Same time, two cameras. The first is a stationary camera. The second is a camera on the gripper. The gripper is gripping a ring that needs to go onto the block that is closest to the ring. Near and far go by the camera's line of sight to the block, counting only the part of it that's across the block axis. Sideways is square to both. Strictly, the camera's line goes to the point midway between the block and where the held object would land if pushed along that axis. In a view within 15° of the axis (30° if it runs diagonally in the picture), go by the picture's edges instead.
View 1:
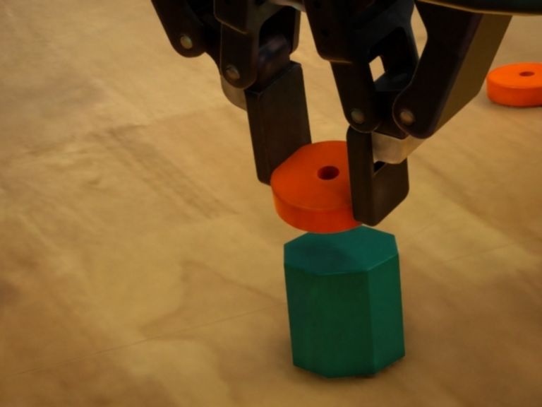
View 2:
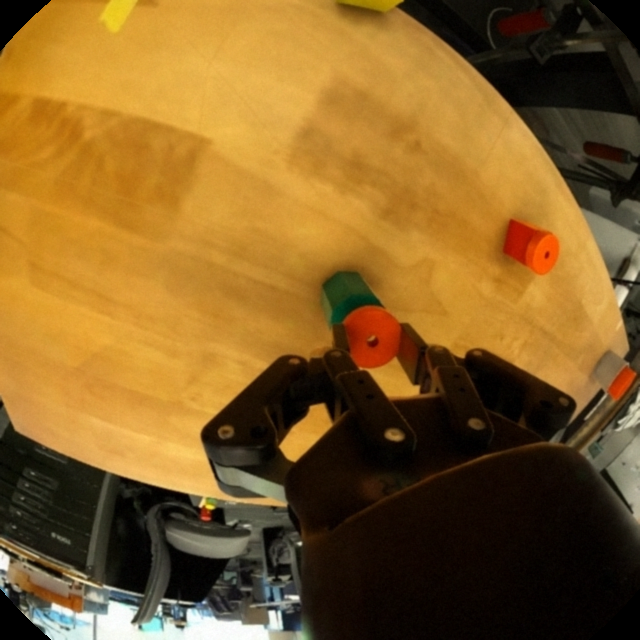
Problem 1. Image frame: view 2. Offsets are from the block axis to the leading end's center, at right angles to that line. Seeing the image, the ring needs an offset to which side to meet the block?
The left

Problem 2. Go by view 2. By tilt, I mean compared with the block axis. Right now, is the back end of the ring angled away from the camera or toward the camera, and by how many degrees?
Toward the camera, 16 degrees
